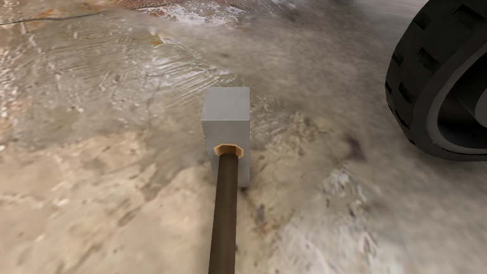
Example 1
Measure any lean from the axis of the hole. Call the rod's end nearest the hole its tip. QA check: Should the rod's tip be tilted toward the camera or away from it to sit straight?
The tip should be tilted 2° away from the camera.

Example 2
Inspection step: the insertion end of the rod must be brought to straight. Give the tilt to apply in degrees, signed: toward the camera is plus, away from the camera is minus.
-2°

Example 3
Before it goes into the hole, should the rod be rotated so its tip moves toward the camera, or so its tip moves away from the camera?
It should be rotated so its tip moves away from the camera.

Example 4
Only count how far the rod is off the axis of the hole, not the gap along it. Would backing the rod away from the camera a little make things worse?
Yes

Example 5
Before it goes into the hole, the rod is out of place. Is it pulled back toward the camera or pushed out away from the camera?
Pushed out
